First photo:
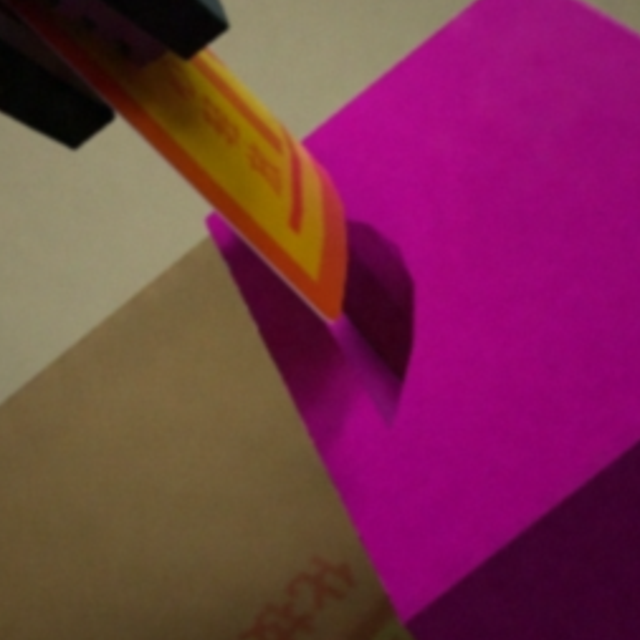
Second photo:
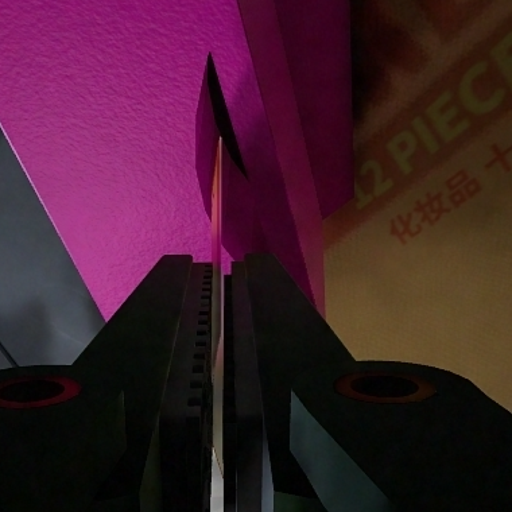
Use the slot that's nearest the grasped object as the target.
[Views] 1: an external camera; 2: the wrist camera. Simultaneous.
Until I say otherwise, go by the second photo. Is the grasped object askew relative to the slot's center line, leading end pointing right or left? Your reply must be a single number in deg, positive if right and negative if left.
-3

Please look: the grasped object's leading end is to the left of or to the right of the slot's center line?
Right

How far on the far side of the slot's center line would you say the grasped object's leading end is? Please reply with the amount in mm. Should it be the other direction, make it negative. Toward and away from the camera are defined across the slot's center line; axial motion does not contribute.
+9.2

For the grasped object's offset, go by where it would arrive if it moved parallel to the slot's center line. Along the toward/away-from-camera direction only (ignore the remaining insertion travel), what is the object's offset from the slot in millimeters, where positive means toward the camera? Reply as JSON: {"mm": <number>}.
{"mm": -9.2}

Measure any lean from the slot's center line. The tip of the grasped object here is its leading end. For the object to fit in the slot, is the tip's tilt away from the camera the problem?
Yes
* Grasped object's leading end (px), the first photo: x=299, y=199
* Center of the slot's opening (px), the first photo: x=358, y=278
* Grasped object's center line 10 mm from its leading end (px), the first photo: x=230, y=129
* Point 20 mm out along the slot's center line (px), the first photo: x=225, y=119
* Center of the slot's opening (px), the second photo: x=229, y=204
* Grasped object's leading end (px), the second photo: x=241, y=266
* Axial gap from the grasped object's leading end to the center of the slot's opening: 6.1 mm
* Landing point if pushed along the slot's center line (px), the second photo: x=242, y=247
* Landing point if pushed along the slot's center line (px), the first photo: x=336, y=244
